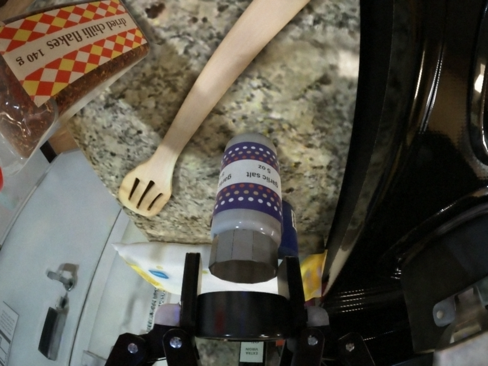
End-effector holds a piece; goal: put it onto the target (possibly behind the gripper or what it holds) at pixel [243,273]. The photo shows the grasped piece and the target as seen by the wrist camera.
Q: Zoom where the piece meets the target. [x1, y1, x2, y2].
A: [150, 196, 320, 366]
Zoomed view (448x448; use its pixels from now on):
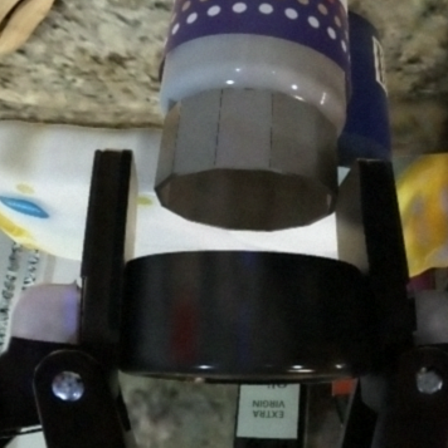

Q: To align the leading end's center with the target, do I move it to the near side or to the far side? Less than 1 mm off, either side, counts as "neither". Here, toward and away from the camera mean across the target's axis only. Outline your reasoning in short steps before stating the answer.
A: Leading end at (240,274), target at (245,203)
Gap along the axis ≈ 17.7 mm
Pushed straight on, it lands at (245,191)
Its miss has a component of 12.1 px to the near side
Scale that way ≈ 1.75 px/mm
Offset = 12.1 / 1.75 = 6.9 mm
Answer: Far side

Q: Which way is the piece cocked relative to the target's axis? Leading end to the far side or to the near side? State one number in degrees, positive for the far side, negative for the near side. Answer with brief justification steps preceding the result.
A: If it were straight, the piece would be seen about 76° from end-on
It's seen about 77° from end-on
Its back end leans 77 - 76 = 1° to the far side, so its leading end points to the near side
Answer: -1

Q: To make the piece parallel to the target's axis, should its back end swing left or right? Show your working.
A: Leading end at (240,274)
20 mm back along its center line: (242,375)
If it were straight, that would be at (233,375)
The difference has a component of 9.2 px right
At about 5.67 px/mm, that's 9.2 / 5.67 = 1.6 mm
Its back end leans asin(1.6 / 20) = 5° that way, so its leading end points left
Answer: Left

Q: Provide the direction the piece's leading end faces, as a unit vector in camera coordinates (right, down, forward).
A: [-0.02, -0.73, 0.68]
